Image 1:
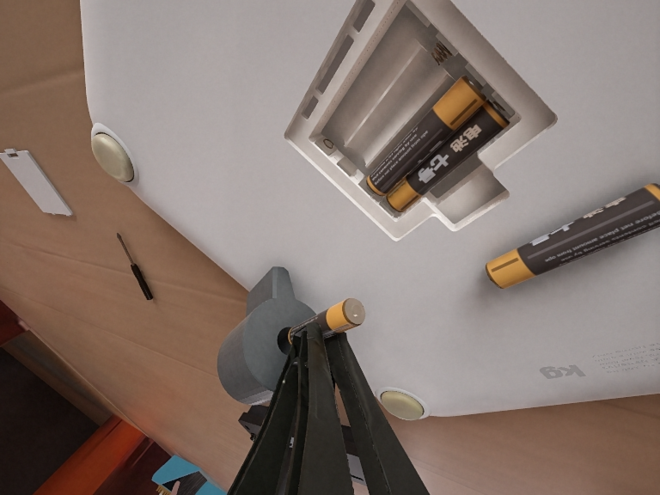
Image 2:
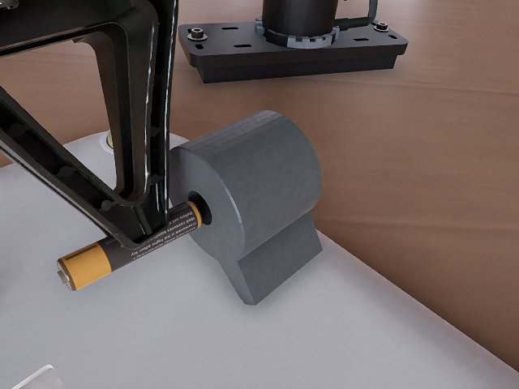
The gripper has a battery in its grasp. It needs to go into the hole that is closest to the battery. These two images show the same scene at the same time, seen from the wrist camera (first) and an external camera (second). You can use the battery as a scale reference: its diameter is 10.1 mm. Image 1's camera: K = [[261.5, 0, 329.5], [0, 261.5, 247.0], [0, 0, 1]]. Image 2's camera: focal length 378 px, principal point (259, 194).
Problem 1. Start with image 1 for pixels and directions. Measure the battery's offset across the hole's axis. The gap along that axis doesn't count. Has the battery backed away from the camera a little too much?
Yes
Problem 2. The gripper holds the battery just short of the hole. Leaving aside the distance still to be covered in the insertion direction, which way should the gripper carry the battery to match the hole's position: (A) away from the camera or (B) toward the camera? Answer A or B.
B
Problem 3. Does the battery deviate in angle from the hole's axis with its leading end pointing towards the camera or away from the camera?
Away
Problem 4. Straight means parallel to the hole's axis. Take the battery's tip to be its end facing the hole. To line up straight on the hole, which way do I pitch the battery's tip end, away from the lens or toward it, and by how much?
Toward the lens, 3°
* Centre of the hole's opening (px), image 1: (290, 340)
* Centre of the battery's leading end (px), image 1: (297, 337)
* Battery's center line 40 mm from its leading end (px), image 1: (348, 313)
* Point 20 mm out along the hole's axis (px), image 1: (312, 327)
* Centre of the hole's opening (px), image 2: (199, 208)
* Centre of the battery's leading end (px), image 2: (194, 213)
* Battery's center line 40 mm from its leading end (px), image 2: (77, 269)
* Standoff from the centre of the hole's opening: 1.1 mm
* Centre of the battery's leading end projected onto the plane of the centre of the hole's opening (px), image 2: (197, 211)
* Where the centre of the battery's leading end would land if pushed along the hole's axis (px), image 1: (296, 338)
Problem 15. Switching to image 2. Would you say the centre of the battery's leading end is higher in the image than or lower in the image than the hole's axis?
Lower
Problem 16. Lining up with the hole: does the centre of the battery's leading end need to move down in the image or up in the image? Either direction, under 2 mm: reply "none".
none
